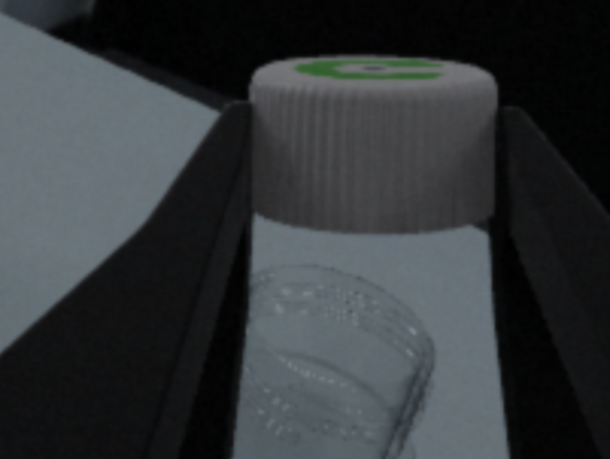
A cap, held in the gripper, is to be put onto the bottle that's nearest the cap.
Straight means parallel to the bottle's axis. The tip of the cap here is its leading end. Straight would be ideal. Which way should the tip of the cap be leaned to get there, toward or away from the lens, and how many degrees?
Away from the lens, 11.2°

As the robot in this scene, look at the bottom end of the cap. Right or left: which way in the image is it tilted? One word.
right

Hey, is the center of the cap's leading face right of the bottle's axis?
No
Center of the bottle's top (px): (337, 322)
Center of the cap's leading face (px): (371, 202)
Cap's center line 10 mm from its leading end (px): (373, 124)
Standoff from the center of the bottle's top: 17.6 mm
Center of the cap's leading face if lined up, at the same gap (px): (379, 205)
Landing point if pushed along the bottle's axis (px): (329, 320)
